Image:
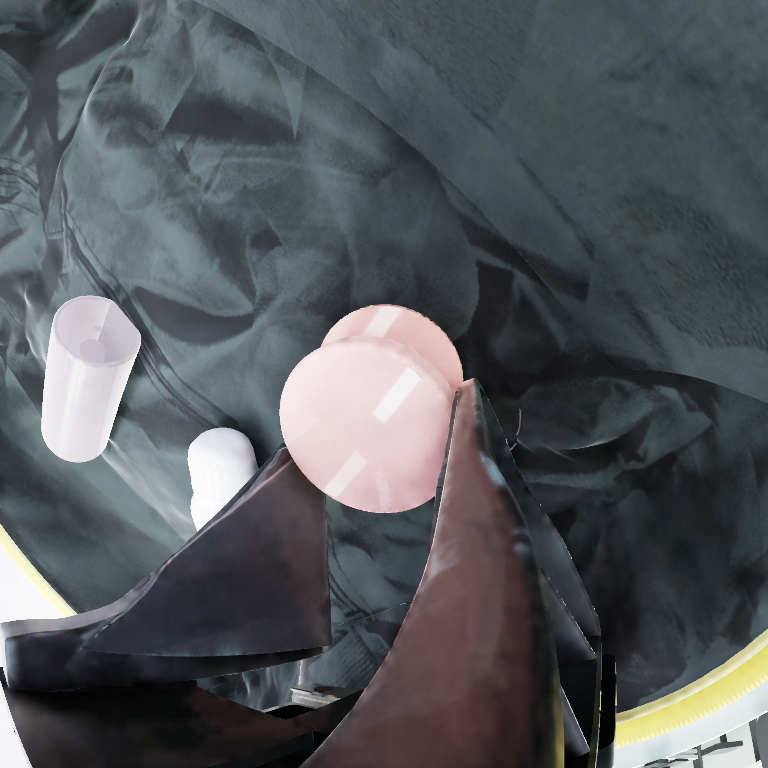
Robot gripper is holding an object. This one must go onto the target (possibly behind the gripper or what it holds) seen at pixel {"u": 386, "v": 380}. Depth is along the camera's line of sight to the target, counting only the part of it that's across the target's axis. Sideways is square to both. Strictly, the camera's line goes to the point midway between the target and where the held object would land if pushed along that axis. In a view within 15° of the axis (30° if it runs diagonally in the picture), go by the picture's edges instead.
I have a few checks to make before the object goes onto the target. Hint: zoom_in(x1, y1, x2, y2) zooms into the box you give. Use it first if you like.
zoom_in(200, 230, 540, 570)
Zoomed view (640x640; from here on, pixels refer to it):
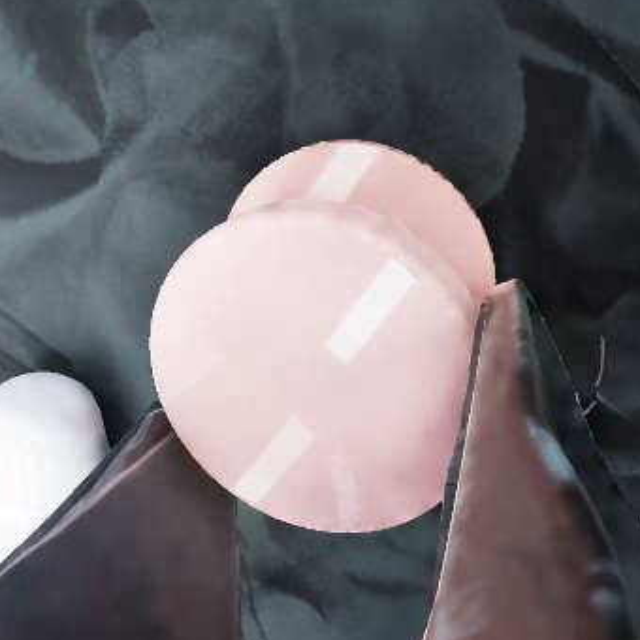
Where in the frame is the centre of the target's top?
(351, 282)
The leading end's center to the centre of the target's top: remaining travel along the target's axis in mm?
29.6 mm
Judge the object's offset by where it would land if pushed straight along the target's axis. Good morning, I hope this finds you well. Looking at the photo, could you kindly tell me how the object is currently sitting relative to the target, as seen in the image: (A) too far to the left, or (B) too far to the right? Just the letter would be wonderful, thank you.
B
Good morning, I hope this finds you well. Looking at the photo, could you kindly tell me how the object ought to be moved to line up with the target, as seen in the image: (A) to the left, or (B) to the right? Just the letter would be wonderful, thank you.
A
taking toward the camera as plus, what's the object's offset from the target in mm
-1.2 mm
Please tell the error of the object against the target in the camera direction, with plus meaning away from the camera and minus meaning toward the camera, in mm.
+1.2 mm
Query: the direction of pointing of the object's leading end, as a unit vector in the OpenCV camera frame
[0.31, -0.34, 0.89]
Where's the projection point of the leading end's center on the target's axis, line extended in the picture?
(308, 353)
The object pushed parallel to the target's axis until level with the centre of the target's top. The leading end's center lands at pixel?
(362, 295)
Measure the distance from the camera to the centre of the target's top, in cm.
14.4 cm
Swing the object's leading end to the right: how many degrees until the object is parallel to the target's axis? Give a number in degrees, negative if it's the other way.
-5
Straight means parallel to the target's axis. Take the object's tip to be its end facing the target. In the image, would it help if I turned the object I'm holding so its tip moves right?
No
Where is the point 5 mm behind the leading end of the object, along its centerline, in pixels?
(310, 381)
